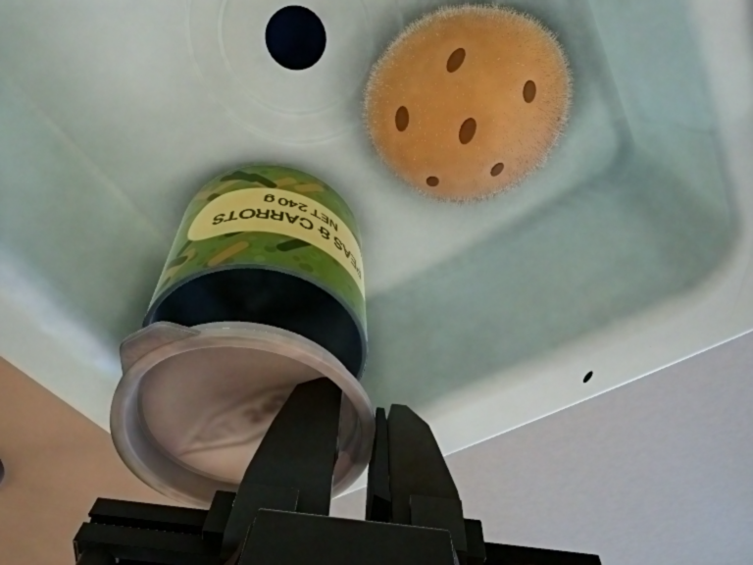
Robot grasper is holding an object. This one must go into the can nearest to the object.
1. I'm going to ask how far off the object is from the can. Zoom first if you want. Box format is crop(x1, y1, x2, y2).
crop(10, 195, 380, 565)
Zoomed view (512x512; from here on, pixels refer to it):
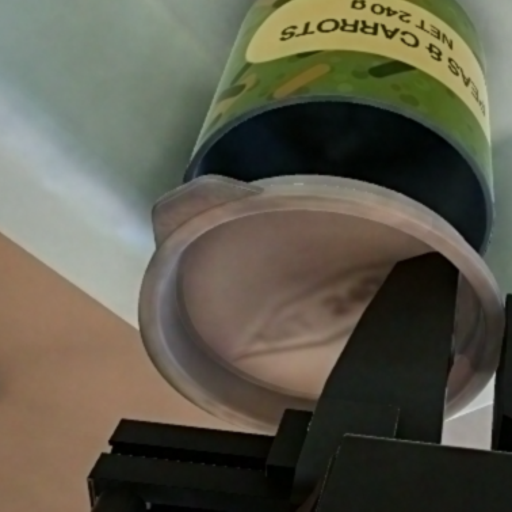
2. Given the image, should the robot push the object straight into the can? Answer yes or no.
Yes. It's lined up and straight, so slide it straight in.
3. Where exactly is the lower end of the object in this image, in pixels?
(331, 296)
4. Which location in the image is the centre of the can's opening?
(340, 220)
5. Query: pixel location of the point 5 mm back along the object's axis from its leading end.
(327, 316)
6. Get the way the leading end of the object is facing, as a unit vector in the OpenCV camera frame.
[-0.04, -0.58, 0.82]
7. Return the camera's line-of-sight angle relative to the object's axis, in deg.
47°
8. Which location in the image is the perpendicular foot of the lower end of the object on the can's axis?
(329, 296)
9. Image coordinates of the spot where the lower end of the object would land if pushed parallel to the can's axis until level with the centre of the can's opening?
(342, 219)
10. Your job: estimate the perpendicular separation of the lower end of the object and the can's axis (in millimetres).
0.4 mm
